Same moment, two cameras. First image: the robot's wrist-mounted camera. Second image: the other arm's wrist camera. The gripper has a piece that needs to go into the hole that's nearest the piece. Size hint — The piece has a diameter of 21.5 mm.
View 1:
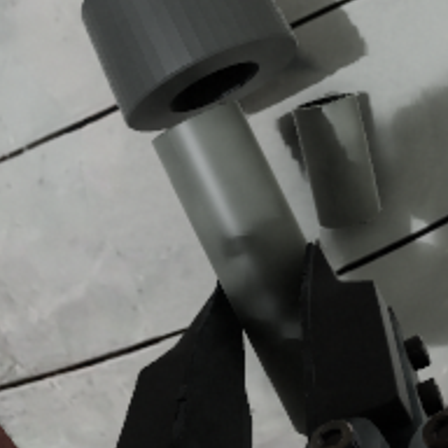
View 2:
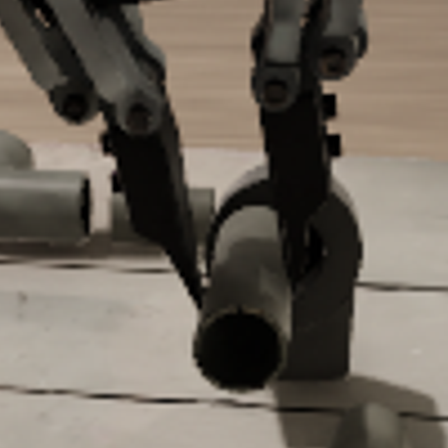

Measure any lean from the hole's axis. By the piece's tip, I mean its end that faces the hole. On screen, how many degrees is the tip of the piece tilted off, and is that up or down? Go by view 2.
7°, up
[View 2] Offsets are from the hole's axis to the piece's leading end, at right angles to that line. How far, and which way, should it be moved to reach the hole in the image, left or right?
7 mm right
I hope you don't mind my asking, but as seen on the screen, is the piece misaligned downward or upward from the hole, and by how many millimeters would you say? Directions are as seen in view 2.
Upward, 4 mm
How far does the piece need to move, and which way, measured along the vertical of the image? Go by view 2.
4 mm toward the bottom
